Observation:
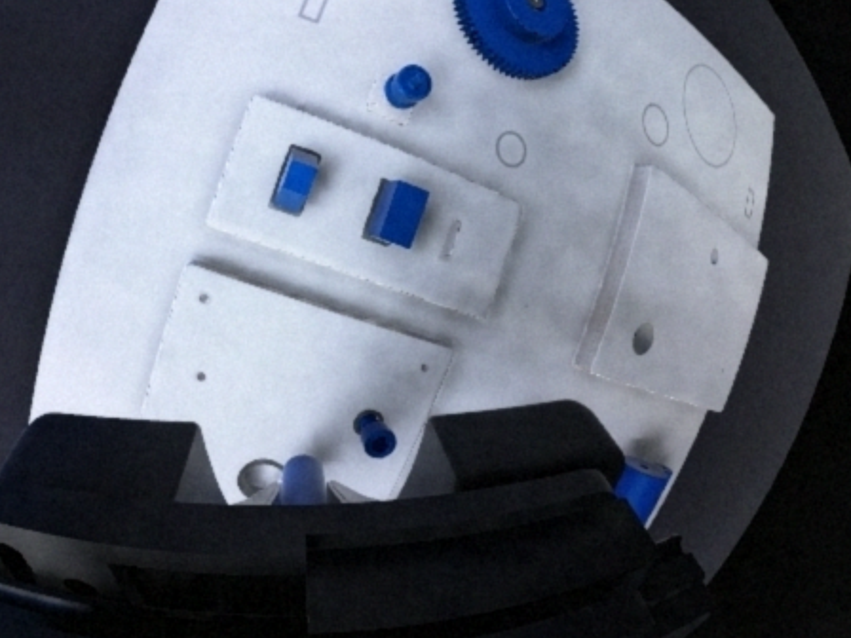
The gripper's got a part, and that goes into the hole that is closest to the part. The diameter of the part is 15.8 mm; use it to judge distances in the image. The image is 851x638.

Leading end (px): (303, 472)
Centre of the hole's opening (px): (264, 481)
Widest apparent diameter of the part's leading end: 41 px
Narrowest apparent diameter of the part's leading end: 36 px
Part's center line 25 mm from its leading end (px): (304, 499)
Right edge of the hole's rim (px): (284, 478)
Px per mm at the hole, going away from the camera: 2.0
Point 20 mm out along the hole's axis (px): (266, 509)
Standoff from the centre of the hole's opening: 9.3 mm
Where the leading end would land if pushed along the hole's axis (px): (300, 460)
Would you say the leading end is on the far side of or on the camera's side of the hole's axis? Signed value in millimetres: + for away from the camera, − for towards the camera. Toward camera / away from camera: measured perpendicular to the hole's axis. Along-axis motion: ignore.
-7.7
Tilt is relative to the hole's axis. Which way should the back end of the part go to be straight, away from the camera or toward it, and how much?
Away from the camera, 11 degrees.
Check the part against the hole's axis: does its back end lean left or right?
Left
